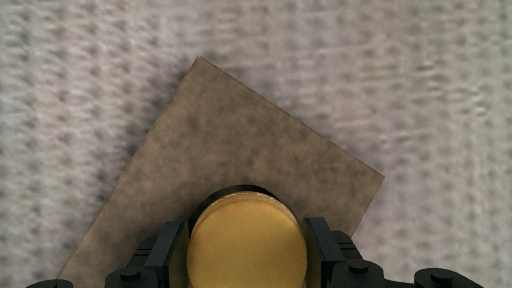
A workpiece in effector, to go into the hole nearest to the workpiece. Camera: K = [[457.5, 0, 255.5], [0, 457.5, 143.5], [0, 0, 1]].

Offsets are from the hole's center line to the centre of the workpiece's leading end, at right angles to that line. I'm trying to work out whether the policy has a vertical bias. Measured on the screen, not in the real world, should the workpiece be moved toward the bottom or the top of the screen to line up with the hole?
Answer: Bottom
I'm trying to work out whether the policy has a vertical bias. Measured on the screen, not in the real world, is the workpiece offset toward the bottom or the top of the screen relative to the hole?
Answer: Top
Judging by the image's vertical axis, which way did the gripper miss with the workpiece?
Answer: Up
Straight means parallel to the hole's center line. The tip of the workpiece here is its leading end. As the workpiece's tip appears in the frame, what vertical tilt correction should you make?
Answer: Tip tilted down
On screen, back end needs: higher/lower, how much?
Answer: Higher, 3.6°
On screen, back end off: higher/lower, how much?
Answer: Lower, 3.6°
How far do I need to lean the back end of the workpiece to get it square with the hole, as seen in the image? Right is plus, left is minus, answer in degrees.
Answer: 10.1°
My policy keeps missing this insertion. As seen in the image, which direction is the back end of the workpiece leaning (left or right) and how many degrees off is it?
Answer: Left, 10.1 degrees
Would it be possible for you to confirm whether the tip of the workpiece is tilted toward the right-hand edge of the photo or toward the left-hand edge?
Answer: It is tilted toward the right-hand edge.
